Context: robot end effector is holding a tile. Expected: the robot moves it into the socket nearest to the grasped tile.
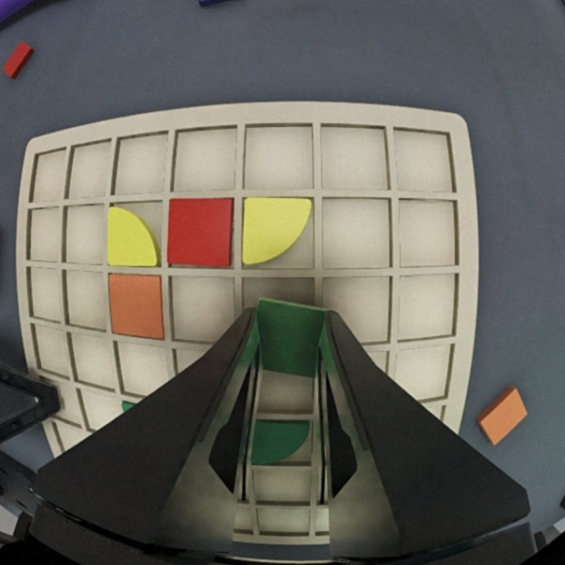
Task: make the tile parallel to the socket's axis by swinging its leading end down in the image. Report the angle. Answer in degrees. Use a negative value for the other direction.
2
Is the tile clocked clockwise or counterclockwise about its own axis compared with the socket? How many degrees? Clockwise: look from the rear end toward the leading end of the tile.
clockwise, 11 degrees
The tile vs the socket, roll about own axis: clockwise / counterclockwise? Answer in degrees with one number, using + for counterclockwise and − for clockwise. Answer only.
-11
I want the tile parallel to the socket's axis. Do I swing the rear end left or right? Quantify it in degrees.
0 degrees
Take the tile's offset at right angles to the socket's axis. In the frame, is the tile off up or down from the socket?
down
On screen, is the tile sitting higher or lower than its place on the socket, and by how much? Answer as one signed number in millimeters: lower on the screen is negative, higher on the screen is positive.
-7.4 mm
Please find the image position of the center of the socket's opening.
[278, 313]
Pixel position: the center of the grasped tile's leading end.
[289, 336]
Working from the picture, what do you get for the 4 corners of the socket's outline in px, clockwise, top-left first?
[241, 277], [314, 277], [313, 347], [243, 346]
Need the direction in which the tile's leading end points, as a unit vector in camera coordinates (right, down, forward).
[0.00, 0.02, 1.00]
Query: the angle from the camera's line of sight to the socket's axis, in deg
13 degrees
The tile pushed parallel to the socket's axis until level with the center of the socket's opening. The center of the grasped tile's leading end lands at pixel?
[289, 332]
